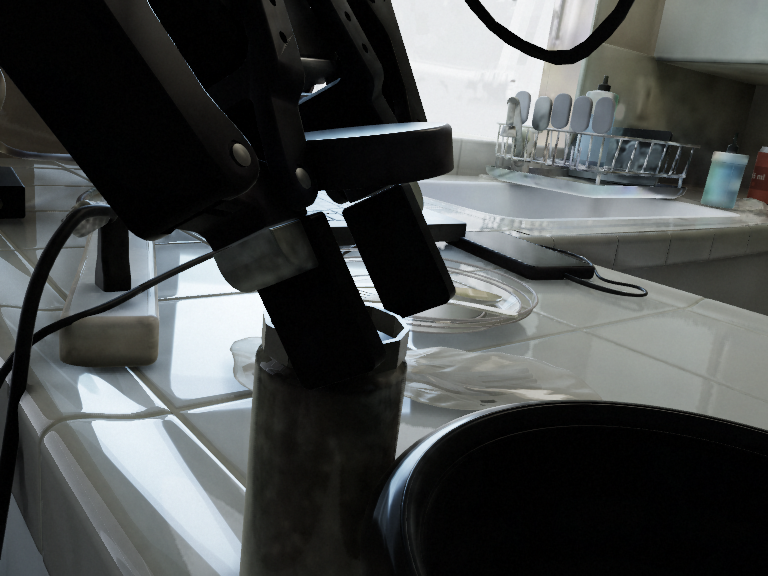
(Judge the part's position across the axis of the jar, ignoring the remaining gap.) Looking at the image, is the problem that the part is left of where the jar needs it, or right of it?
It's right of it.

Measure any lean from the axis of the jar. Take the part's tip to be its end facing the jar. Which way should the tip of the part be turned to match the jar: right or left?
Left
